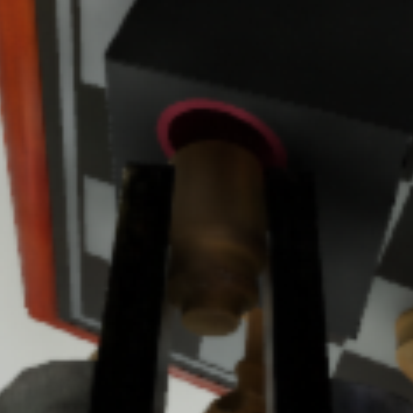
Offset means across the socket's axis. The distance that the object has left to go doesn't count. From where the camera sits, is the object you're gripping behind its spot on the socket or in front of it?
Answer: Behind
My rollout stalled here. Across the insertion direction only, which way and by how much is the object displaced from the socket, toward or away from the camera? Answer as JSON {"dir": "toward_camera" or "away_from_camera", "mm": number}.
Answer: {"dir": "away_from_camera", "mm": 2.3}
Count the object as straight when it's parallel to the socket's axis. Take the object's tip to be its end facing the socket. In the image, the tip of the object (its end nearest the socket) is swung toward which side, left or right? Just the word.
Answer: left
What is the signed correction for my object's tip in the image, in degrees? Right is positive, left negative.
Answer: 14.3°
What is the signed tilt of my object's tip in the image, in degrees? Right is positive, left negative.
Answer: -14.3°
